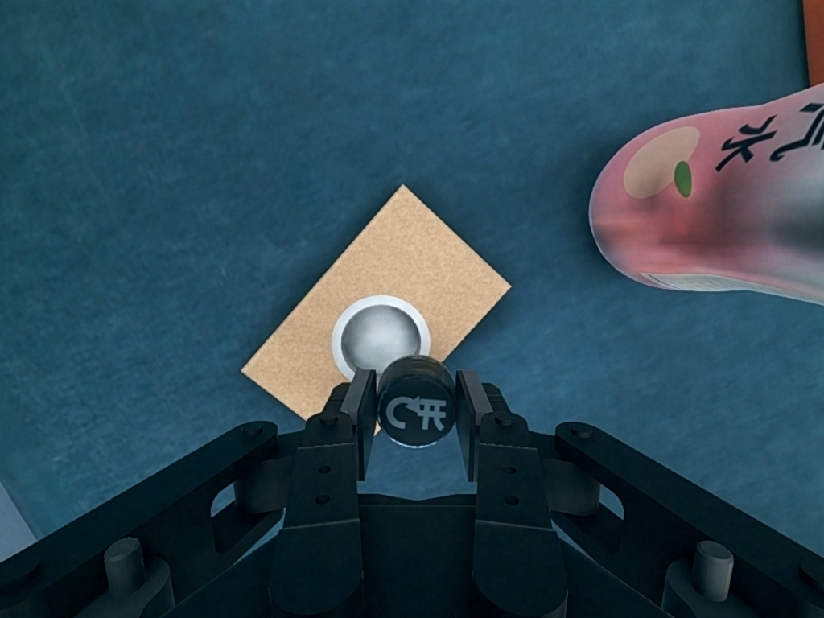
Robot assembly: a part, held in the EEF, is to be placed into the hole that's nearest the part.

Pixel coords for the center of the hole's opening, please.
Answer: (381, 343)

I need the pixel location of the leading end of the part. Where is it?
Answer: (416, 390)

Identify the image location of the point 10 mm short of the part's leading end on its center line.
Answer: (416, 401)

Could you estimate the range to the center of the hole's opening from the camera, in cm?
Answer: 18.7 cm

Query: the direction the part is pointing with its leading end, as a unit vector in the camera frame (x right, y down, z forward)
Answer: [0.02, -0.25, 0.97]

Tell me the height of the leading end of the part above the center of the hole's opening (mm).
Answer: 22 mm

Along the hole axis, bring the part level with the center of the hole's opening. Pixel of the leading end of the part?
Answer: (411, 372)

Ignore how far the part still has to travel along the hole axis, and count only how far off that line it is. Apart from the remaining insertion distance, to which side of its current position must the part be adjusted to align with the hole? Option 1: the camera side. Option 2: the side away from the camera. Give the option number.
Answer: 1

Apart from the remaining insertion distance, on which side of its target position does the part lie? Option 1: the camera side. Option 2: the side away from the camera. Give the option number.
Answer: 2

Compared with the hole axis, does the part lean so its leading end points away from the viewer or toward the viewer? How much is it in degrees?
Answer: Toward, 3.0°

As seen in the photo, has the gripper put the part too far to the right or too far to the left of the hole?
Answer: It has put it too far to the right.

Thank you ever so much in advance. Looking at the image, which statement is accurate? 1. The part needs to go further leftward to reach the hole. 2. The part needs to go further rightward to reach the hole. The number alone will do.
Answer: 1

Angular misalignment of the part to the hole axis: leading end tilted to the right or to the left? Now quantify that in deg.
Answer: Right, 6.4°

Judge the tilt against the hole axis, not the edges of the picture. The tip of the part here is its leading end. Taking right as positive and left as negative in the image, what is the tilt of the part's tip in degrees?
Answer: 6.4°
